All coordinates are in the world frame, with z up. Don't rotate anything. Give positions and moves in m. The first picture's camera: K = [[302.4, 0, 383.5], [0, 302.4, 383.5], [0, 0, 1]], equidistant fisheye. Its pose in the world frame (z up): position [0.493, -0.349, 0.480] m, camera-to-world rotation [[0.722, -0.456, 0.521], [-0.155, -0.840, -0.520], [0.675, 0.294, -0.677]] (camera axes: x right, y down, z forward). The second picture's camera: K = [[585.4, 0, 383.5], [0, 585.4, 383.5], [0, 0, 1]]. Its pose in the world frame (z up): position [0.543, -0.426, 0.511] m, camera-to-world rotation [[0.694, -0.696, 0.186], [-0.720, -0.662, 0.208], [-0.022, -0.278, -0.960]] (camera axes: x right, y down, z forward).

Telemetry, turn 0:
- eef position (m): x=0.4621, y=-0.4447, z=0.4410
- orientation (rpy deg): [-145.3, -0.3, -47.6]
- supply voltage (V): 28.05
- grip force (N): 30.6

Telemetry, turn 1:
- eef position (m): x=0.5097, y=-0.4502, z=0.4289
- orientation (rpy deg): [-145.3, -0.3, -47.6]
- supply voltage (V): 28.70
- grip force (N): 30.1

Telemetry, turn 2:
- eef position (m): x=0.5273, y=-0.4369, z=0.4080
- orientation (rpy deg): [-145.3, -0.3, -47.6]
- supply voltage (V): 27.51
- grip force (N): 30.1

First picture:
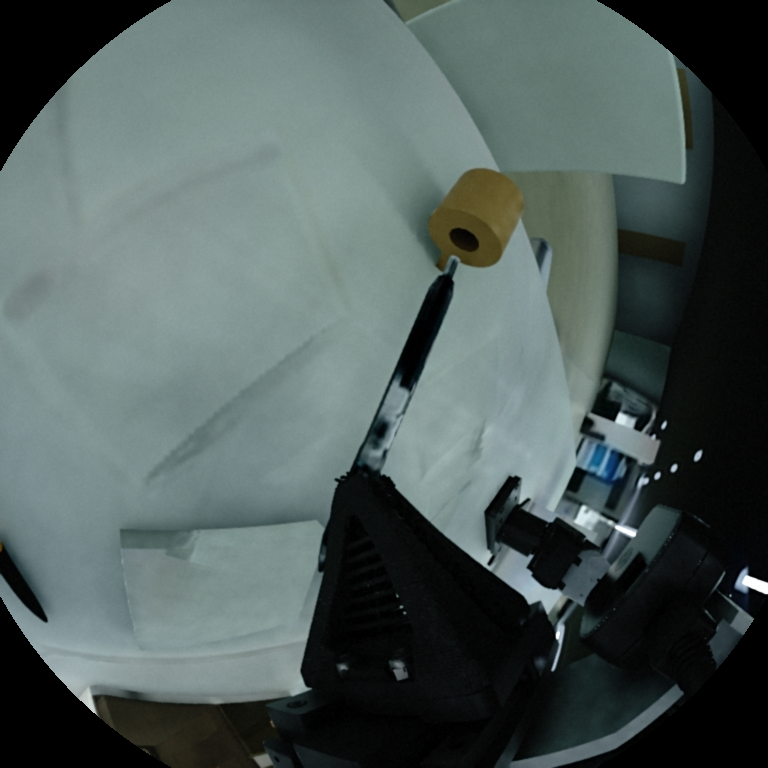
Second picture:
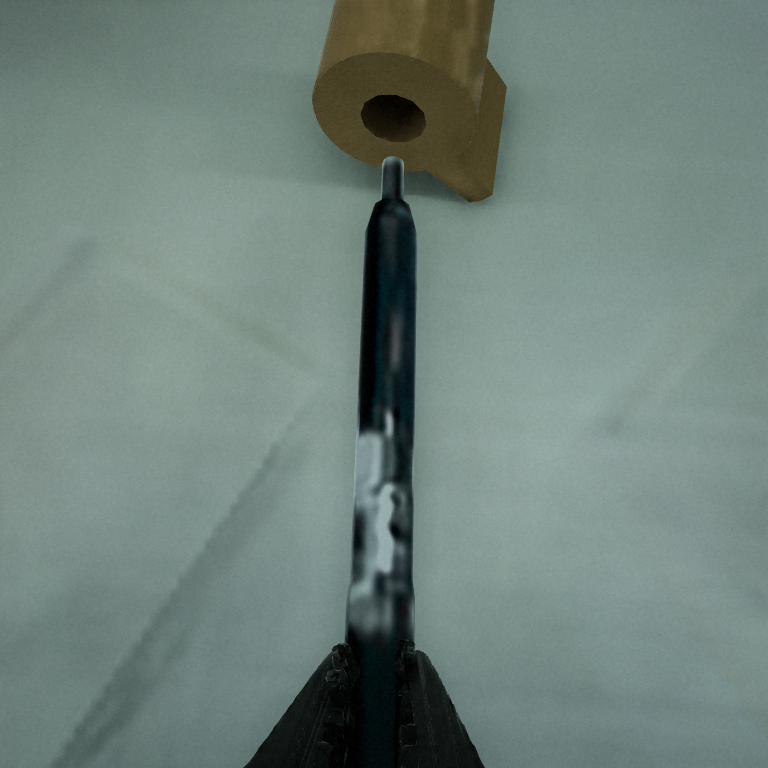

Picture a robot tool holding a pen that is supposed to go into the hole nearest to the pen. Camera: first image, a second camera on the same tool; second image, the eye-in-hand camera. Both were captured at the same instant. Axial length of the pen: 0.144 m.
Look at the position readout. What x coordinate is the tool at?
0.5273
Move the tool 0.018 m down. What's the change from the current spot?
x=0.0000, y=0.0000, z=-0.0180
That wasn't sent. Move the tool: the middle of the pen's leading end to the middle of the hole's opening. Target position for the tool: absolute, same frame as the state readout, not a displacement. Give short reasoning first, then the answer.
Now at x=0.5273, y=-0.4369, z=0.4080
Move by x=0.0076, y=0.0072, z=0.0007
x: 0.5273 + 0.0076 = 0.5349
y: -0.4369 + 0.0072 = -0.4297
z: 0.4080 + 0.0007 = 0.4087
Answer: x=0.5349, y=-0.4297, z=0.4087
